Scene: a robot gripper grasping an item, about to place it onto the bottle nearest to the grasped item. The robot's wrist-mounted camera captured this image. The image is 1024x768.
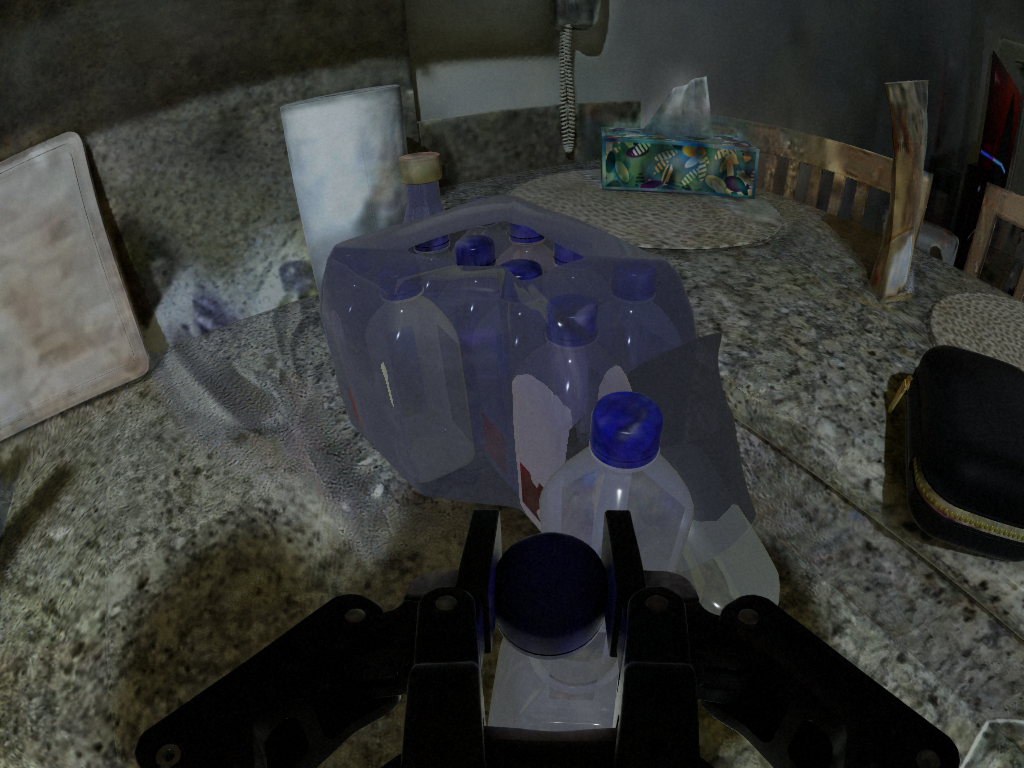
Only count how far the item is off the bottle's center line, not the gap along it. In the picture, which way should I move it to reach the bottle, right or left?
right

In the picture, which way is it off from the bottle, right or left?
left

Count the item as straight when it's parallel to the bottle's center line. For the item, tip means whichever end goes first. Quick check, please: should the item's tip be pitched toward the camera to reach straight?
Yes
